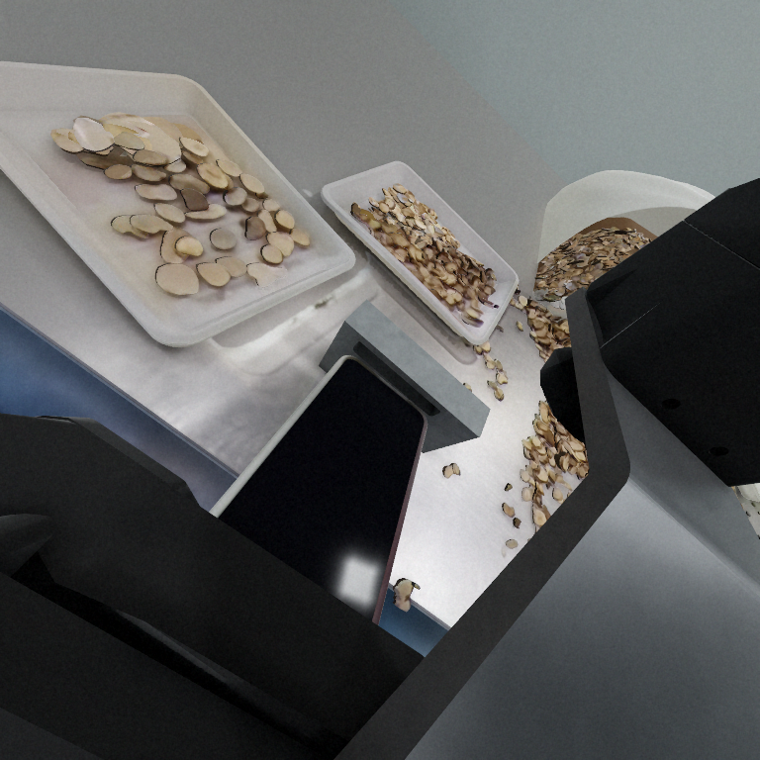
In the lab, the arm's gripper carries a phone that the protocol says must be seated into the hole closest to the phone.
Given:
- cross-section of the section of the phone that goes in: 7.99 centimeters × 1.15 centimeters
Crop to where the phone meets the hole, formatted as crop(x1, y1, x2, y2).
crop(230, 280, 570, 620)
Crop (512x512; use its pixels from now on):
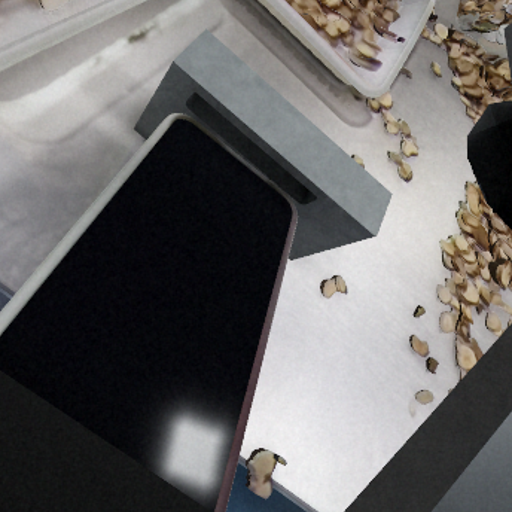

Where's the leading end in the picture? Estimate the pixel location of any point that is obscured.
[235, 161]

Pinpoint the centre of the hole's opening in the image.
[250, 151]

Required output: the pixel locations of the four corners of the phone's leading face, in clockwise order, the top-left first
[187, 111], [294, 197], [280, 208], [176, 125]

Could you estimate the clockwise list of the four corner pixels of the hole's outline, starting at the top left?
[194, 90], [319, 198], [302, 206], [183, 104]

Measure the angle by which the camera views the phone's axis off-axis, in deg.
39°

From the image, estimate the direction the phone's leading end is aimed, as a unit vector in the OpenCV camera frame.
[0.30, -0.55, 0.78]

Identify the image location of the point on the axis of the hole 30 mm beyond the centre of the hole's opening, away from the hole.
[221, 193]

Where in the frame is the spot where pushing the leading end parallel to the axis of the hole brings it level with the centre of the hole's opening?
[246, 147]

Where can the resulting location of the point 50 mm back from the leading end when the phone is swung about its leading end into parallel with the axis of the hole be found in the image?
[180, 241]

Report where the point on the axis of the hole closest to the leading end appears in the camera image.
[240, 165]

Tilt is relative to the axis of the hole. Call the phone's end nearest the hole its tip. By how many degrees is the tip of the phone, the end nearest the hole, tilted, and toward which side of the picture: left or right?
6° to the left

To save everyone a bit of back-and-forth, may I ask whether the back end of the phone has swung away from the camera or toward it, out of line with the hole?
Toward

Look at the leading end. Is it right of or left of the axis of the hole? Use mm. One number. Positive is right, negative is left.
-3

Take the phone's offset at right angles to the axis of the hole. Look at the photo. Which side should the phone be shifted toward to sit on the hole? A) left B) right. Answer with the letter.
B

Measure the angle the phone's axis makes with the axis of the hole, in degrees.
18°
